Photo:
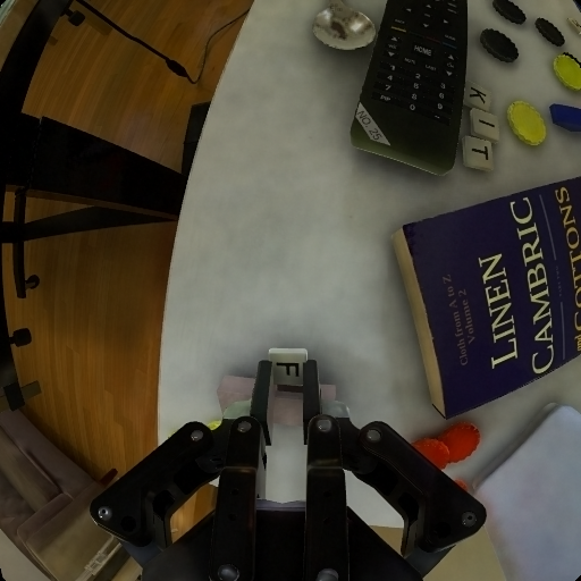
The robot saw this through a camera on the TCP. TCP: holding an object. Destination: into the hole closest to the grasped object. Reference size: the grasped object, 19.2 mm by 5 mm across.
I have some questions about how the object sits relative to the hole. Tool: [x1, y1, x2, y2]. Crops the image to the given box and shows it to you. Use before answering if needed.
[250, 310, 370, 430]
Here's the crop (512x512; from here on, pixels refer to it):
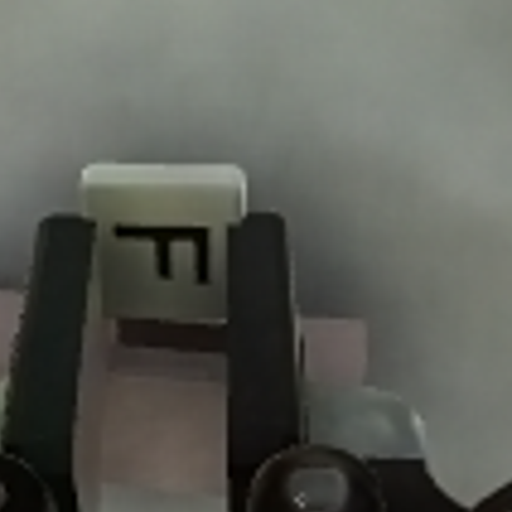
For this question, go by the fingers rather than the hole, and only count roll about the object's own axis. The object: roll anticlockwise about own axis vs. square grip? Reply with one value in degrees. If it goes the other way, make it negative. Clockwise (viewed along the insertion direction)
-5
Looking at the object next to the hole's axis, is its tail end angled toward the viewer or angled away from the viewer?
away
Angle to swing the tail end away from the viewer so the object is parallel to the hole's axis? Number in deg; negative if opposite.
-8
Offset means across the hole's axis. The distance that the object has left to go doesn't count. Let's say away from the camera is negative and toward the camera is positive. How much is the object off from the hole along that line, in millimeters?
+5.9 mm
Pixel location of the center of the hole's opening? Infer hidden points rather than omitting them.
(186, 336)
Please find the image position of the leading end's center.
(166, 312)
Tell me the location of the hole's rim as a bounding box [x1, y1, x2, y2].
[107, 316, 264, 356]
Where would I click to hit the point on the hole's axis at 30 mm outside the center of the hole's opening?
(179, 146)
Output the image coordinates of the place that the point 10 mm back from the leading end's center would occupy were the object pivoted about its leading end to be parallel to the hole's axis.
(163, 248)
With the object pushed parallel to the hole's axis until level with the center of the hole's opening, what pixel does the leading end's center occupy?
(168, 367)
